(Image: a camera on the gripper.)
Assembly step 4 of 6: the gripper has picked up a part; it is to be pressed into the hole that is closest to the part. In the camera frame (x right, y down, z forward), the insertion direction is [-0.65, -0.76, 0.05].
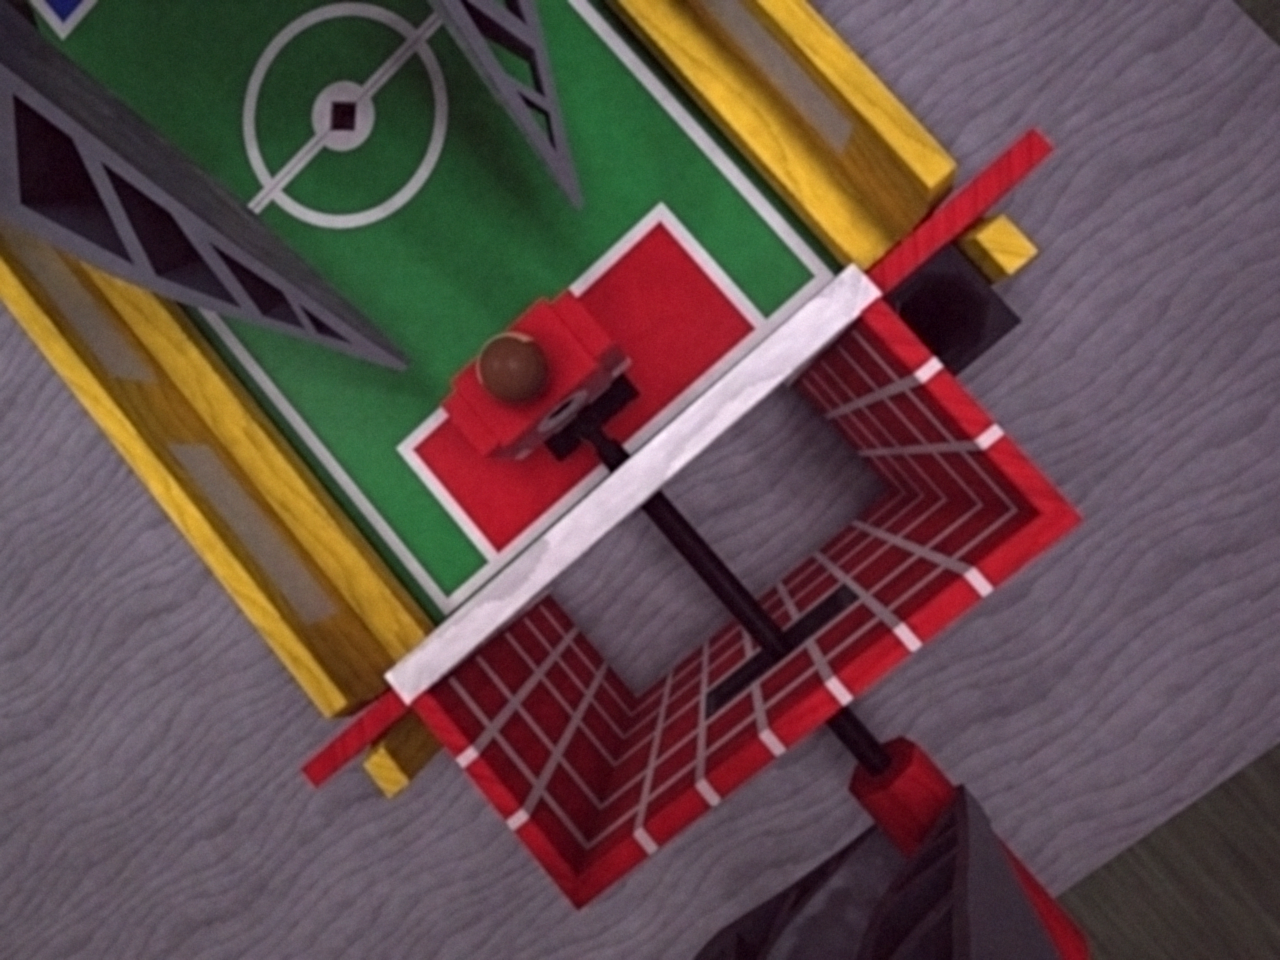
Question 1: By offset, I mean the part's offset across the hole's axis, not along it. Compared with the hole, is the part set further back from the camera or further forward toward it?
Further back
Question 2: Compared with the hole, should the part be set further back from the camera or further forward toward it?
Further forward
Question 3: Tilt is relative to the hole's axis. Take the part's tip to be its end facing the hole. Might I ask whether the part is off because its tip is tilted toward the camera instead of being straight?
No
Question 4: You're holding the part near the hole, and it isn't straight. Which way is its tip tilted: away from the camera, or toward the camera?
away
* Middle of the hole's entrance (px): x=562, y=411
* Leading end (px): x=578, y=415
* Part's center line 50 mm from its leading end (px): x=751, y=615
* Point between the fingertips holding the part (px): x=964, y=837
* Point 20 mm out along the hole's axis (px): x=630, y=490
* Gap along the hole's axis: 2.2 mm
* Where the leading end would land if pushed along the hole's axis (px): x=571, y=407
